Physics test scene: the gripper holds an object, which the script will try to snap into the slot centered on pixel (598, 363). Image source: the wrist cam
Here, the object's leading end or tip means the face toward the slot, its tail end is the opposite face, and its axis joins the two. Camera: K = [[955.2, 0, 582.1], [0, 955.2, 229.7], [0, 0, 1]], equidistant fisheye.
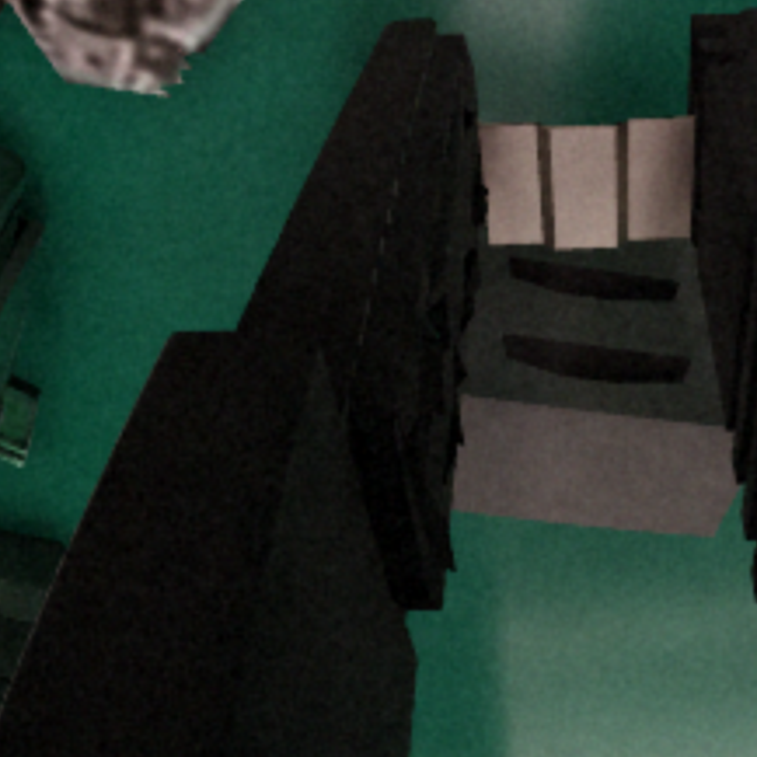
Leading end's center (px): (595, 236)
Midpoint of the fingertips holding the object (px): (590, 112)
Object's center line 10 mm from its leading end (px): (592, 120)
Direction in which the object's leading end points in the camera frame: [0.03, 0.83, 0.55]
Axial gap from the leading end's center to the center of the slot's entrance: 19.5 mm
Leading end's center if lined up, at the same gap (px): (648, 199)
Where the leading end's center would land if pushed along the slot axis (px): (549, 405)
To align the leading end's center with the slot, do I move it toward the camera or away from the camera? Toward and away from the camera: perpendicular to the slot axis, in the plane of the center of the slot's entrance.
Away
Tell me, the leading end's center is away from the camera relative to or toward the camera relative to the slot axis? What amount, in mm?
Toward, 7.0 mm
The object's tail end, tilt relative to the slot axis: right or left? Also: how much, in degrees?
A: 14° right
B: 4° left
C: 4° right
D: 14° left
D
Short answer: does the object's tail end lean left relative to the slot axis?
Yes
